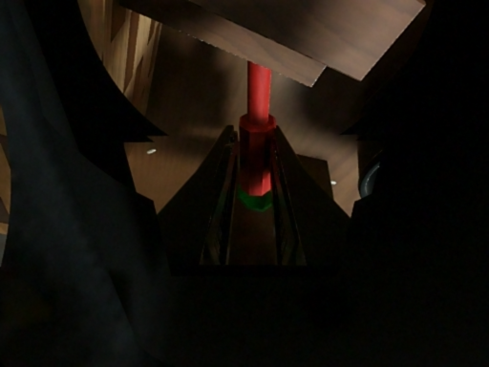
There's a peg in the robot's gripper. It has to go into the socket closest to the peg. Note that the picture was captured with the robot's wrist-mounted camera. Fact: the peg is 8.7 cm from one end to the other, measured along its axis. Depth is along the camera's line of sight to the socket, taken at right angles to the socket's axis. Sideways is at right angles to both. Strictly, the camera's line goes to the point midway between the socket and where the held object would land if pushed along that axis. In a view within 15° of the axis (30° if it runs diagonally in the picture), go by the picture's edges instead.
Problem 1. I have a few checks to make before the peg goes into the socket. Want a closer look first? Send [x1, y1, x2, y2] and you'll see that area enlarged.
[200, 80, 350, 230]
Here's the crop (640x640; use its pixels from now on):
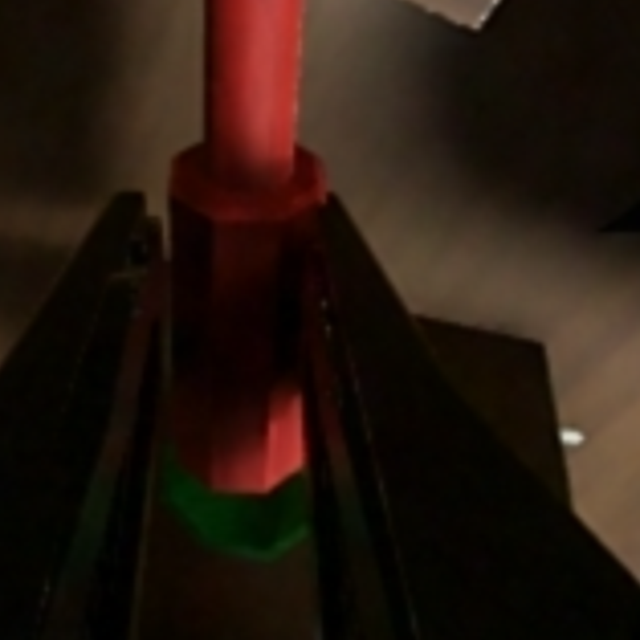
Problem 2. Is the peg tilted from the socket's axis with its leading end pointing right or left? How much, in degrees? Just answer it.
Right, 17°
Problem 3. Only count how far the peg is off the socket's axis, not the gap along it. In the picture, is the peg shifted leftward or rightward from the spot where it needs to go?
It's shifted leftward.
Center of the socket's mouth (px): (239, 487)
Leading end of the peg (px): (237, 449)
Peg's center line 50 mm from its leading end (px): (252, 19)
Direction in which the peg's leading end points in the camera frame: [0.00, 0.71, 0.71]
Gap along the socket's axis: 7 mm
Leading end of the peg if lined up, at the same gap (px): (257, 452)
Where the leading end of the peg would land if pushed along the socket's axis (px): (220, 485)
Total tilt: 17°
